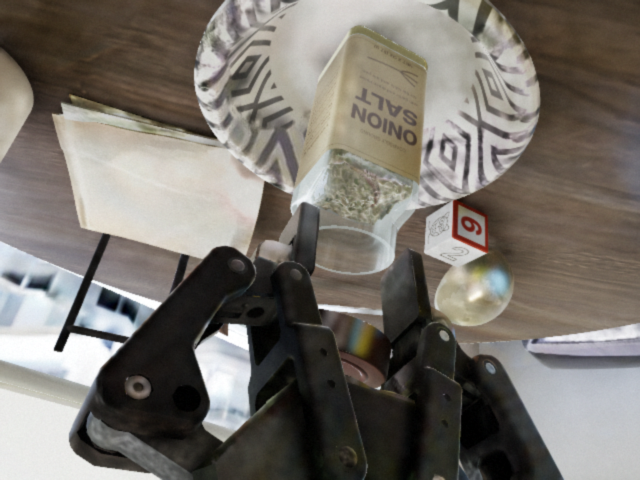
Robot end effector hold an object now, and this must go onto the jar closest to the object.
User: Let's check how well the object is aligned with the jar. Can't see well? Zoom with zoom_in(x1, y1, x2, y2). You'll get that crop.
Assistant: zoom_in(250, 230, 450, 430)
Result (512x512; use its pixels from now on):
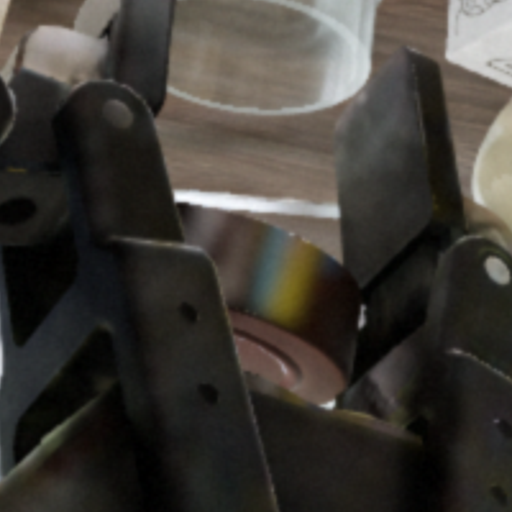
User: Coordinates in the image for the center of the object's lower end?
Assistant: (207, 269)
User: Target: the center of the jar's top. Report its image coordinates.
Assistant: (242, 56)
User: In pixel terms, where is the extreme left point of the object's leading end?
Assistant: (56, 233)
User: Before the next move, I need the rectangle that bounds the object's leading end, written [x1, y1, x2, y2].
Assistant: [56, 196, 362, 331]
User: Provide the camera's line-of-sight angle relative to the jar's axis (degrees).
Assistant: 61.6
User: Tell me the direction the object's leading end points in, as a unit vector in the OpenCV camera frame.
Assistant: [0.23, -0.82, 0.52]
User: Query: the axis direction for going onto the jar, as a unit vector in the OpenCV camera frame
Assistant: [0.15, -0.86, 0.49]
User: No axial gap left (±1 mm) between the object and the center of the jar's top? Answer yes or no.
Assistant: no
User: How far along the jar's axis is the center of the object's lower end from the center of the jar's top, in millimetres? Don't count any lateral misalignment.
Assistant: 33.1 mm
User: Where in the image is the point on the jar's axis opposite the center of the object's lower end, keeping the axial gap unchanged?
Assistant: (211, 264)
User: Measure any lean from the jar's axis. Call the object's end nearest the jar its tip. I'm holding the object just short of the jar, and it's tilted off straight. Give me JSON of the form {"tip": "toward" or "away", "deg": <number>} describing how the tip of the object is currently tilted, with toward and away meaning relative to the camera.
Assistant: {"tip": "away", "deg": 2.1}
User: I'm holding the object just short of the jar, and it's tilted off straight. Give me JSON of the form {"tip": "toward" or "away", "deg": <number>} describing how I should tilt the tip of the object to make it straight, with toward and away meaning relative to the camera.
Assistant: {"tip": "toward", "deg": 2.1}
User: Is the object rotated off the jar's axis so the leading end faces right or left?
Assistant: right
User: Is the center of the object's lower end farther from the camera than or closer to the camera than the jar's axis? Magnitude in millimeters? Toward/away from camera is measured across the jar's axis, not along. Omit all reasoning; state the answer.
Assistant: 2.6 mm farther
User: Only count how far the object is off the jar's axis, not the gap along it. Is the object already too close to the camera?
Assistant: No
